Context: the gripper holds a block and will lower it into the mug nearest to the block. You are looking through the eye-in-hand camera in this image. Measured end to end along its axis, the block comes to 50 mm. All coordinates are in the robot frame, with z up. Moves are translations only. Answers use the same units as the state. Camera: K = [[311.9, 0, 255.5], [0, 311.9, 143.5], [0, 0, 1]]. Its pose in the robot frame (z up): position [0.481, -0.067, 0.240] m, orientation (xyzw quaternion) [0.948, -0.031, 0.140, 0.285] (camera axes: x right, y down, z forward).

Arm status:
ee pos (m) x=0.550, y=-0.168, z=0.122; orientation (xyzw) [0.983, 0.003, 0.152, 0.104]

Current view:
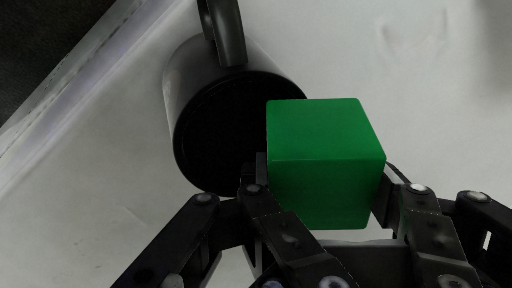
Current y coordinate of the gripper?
-0.168
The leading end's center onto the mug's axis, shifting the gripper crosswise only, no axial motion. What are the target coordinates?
x=0.516, y=-0.175, z=0.122
